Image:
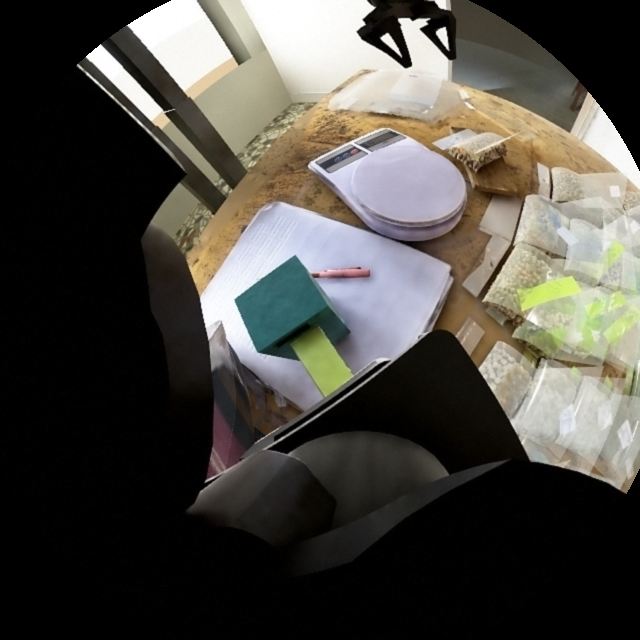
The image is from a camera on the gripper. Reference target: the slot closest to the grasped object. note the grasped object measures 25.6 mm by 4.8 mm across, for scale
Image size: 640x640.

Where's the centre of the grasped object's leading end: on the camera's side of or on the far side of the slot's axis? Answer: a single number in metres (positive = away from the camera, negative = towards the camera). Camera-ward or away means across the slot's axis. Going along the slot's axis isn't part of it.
0.0042
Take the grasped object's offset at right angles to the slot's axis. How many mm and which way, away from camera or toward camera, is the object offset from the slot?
4.2 mm away from the camera.
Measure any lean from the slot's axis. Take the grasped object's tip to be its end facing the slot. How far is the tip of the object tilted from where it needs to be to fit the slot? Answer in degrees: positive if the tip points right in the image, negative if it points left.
-3°
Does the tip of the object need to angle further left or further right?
Further right
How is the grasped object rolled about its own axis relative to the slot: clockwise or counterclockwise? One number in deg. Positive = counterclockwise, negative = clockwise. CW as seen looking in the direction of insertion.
-1
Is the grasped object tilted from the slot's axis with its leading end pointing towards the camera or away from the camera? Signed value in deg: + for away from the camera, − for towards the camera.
6
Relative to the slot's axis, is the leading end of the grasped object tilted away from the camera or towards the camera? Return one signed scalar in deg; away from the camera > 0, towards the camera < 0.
6
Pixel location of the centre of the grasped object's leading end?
(304, 334)
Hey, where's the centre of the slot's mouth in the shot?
(291, 336)
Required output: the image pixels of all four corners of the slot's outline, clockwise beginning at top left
(272, 346), (307, 323), (311, 326), (278, 348)
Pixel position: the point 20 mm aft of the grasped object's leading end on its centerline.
(318, 355)
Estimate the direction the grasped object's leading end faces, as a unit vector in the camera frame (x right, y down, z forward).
[-0.53, -0.74, 0.43]
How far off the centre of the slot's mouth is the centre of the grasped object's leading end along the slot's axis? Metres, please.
0.0022 m
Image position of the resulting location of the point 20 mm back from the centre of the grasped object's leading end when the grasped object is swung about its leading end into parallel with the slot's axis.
(317, 357)
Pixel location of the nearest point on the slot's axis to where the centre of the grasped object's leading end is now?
(293, 338)
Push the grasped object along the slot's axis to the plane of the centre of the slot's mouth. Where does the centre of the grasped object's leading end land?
(302, 332)
